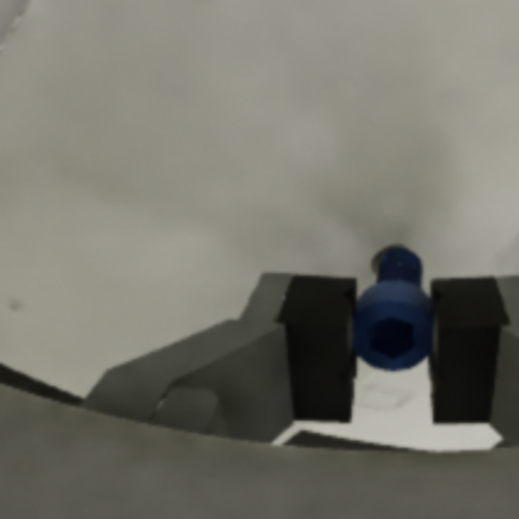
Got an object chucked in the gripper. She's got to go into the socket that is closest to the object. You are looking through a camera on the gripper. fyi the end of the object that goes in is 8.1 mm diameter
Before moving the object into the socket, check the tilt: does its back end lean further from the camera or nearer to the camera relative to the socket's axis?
nearer

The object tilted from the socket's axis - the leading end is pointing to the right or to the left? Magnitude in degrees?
right, 13°

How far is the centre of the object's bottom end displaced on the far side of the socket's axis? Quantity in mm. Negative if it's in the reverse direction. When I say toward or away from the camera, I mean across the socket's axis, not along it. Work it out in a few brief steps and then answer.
Leading end at (401, 266), socket at (392, 261)
Gap along the axis ≈ 5.4 mm
Pushed straight in, it lands at (392, 248)
Its miss has a component of 12.1 px nearer to the camera
Scale that way ≈ 3.34 px/mm
Offset = 12.1 / 3.34 = 3.6 mm
Final answer: -3.6
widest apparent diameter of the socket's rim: 44 px
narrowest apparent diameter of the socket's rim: 29 px
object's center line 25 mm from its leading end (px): (392, 328)
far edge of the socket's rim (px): (399, 274)
